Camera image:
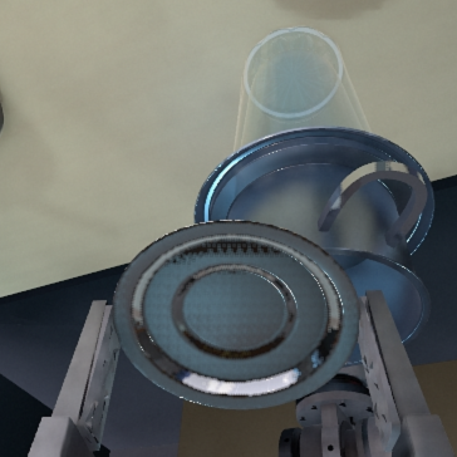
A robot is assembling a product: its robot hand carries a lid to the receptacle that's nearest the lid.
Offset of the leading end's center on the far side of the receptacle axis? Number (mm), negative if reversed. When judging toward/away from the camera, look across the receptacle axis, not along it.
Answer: -17.8

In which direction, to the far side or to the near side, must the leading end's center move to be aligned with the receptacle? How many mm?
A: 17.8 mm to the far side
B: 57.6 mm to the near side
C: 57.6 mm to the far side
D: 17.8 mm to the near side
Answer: A

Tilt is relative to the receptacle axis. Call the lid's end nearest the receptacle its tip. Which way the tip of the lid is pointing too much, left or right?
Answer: It points too much to the left.

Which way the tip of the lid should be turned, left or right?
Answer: It should be turned to the right.

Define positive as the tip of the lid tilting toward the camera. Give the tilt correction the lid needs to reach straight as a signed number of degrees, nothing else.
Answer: 14

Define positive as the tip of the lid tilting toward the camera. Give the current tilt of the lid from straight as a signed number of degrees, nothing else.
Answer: -14

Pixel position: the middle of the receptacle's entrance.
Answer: (320, 317)

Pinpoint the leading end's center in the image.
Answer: (233, 310)

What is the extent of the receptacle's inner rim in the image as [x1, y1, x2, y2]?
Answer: [225, 255, 420, 365]

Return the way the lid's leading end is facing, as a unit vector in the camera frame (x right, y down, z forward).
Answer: [0.09, -0.49, 0.87]

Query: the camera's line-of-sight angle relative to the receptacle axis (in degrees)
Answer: 56

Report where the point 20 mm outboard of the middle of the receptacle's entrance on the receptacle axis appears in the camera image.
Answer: (326, 371)

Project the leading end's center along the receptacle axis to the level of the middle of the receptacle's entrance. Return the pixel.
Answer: (234, 287)

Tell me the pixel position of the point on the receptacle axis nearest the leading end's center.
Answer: (322, 341)

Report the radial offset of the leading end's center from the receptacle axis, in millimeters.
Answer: 32.9
